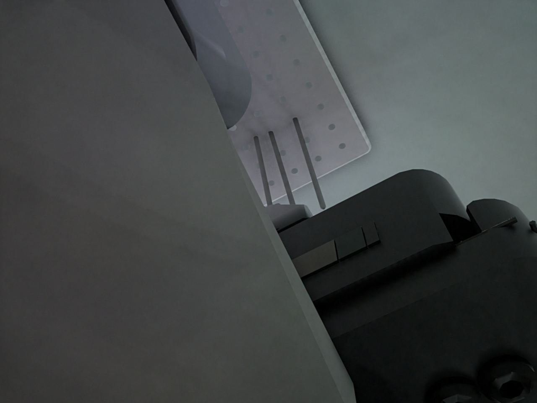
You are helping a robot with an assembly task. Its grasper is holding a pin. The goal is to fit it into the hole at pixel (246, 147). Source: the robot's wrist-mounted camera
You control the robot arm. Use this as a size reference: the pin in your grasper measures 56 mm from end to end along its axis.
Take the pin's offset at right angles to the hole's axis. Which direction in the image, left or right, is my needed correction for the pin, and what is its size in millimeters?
Left, 4.0 mm
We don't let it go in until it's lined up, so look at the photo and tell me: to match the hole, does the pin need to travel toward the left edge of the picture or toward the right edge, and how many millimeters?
Toward the left edge, 4.0 mm
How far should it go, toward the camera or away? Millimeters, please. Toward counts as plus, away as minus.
-3.9 mm
